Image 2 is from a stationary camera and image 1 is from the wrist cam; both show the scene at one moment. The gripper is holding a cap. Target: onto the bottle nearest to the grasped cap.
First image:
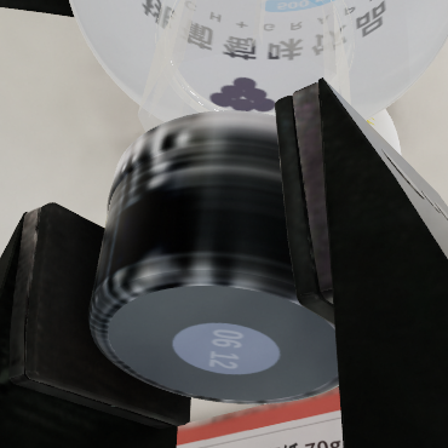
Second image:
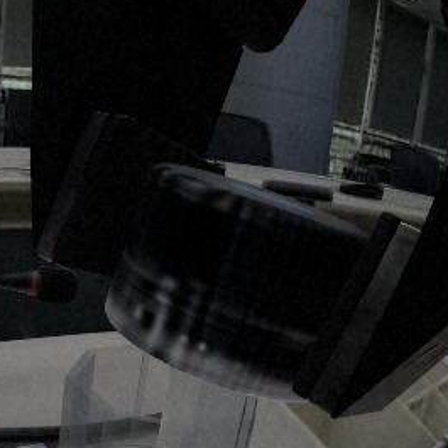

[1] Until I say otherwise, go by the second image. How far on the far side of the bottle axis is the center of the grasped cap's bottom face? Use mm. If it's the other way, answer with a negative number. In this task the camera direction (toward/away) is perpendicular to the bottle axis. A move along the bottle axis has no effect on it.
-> 3

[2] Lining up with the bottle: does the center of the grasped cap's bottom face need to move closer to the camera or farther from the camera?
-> closer
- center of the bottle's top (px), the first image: (245, 128)
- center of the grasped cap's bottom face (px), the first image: (241, 201)
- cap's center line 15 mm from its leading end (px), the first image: (229, 307)
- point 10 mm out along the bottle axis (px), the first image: (240, 182)
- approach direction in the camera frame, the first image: [0.07, -0.68, 0.73]
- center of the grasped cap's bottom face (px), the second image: (221, 343)
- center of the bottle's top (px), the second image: (165, 381)
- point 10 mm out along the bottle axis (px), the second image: (177, 309)
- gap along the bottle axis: 6 mm
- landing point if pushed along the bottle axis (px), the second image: (213, 382)
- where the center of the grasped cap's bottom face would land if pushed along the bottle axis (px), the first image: (244, 171)

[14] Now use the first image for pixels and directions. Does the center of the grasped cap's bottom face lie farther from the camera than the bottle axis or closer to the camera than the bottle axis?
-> farther
